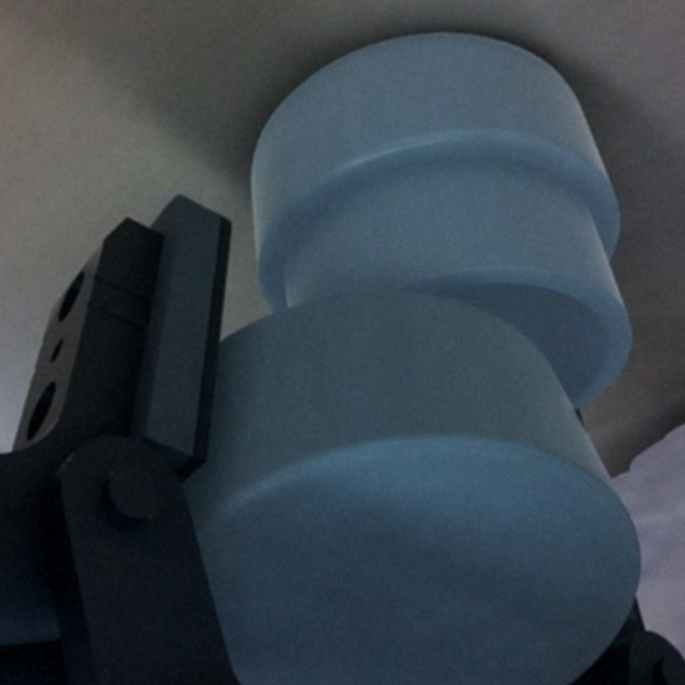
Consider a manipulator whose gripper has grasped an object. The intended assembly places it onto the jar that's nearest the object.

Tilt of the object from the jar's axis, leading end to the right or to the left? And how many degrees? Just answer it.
6° left
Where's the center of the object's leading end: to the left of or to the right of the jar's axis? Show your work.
Leading end at (355, 465), jar at (462, 374)
Gap along the axis ≈ 11.6 mm
Pushed straight on, it lands at (344, 385)
Its miss has a component of 118.2 px to the left
Scale that way ≈ 7.66 px/mm
Offset = 118.2 / 7.66 = 15.4 mm
Answer: left
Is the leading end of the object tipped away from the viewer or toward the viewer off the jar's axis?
away
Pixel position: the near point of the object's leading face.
(309, 300)
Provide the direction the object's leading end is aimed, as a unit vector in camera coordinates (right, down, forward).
[-0.12, -0.57, 0.81]
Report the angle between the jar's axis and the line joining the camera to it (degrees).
59
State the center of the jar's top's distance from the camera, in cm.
12.9 cm
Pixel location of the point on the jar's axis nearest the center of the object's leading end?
(480, 453)
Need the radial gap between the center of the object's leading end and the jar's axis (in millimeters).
15.6
